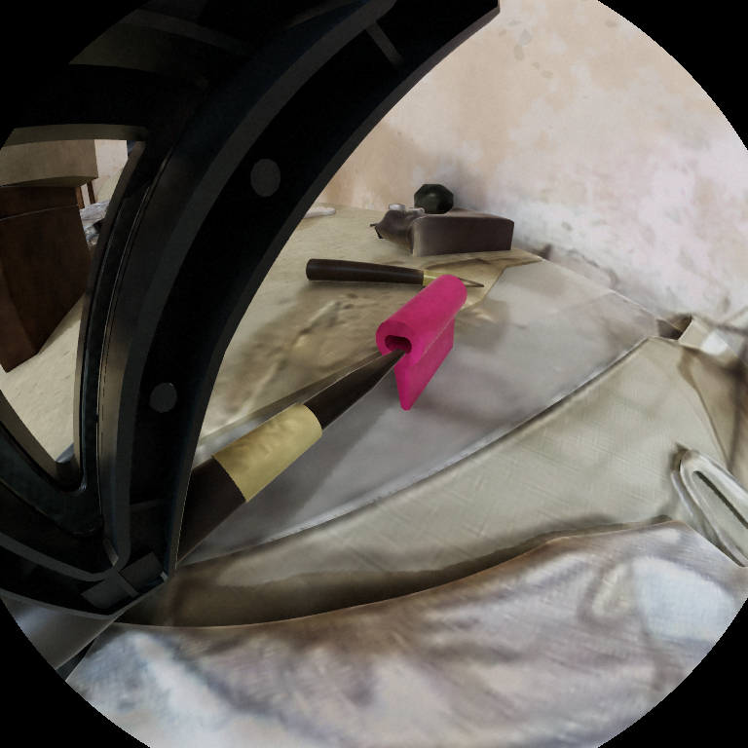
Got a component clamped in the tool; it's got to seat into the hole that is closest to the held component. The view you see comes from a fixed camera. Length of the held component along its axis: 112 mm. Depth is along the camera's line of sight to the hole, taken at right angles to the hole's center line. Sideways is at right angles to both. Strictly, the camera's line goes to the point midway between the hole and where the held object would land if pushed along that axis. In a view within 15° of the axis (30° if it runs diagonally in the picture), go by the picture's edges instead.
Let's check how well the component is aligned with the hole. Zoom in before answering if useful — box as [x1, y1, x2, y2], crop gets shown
[300, 270, 450, 420]
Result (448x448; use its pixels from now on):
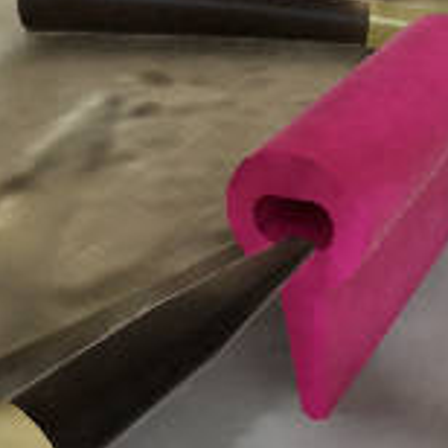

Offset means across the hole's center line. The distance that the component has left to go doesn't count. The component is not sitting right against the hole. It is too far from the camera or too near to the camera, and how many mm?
Too near to the camera, by 4.4 mm.

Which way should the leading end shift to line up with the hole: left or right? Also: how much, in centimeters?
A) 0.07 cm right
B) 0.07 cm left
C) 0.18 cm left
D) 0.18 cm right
C

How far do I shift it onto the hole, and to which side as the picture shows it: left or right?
1.8 mm to the left

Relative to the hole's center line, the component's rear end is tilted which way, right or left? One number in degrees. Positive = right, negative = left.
-7

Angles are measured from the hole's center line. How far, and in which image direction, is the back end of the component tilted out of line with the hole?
7° to the left
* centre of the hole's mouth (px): [292, 222]
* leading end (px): [301, 243]
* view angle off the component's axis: 42°
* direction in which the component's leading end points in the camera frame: [0.60, -0.45, 0.66]
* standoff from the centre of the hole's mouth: 0.63 cm
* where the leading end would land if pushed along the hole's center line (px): [333, 209]
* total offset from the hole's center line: 0.48 cm
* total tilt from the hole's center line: 7°
